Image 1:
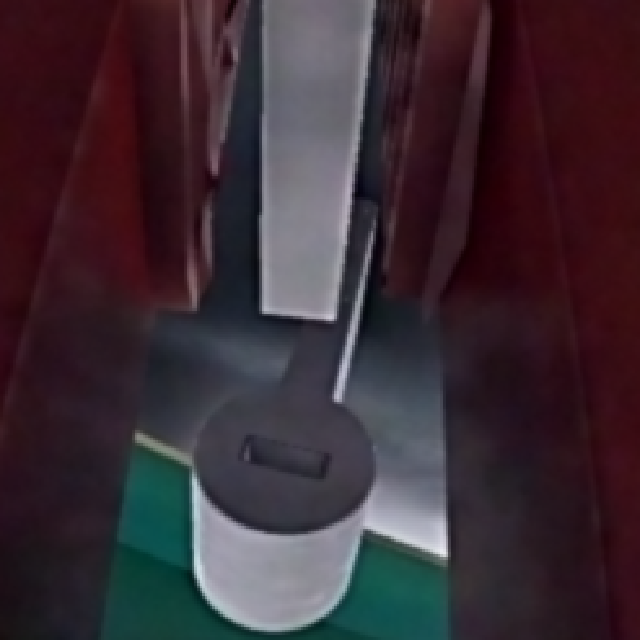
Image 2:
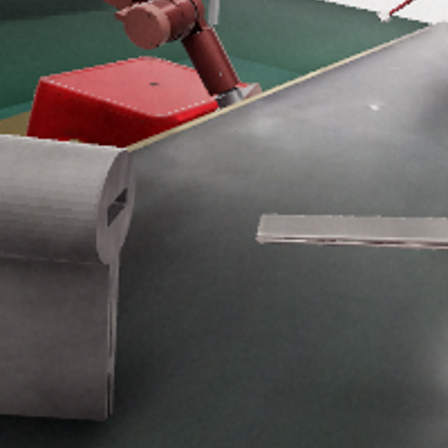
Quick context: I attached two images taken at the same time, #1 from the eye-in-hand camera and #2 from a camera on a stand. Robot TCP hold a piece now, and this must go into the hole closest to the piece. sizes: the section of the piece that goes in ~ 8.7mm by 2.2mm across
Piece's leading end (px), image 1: [298, 309]
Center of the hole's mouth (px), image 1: [285, 457]
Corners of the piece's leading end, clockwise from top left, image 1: [262, 298], [337, 306], [335, 321], [260, 312]
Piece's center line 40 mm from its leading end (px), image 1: [320, 36]
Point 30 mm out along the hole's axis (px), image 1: [300, 317]
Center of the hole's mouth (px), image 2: [117, 206]
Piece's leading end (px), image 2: [259, 228]
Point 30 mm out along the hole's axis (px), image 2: [264, 221]
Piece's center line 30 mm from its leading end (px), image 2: [398, 233]
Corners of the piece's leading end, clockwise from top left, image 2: [261, 213], [261, 221], [256, 243], [256, 235]
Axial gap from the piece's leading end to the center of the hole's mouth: 28.9 mm
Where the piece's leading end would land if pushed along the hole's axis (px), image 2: [118, 213]
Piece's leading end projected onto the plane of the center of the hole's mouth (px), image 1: [284, 445]

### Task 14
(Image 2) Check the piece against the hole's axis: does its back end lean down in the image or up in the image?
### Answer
Up

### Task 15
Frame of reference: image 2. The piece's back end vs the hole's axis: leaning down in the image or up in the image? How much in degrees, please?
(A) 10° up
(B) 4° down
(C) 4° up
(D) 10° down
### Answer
C

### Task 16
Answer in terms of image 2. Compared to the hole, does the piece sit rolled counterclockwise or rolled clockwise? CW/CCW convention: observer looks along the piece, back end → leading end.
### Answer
Counterclockwise

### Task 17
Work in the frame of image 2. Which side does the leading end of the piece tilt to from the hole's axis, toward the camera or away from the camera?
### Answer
Away

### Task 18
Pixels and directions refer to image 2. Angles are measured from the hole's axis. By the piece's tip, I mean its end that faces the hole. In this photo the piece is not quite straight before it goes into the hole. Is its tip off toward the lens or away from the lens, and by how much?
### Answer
Away from the lens, 2°

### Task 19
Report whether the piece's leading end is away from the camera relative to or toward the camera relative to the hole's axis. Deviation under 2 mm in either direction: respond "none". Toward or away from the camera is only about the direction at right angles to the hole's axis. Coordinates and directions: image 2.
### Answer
none

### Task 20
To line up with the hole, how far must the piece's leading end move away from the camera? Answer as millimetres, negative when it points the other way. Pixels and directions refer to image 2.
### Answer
-1.4

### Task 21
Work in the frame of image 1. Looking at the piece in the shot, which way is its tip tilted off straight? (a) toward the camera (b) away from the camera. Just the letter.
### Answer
b

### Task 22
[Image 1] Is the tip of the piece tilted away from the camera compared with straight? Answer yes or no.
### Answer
yes

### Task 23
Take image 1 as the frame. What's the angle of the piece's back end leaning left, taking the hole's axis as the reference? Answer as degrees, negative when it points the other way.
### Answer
1
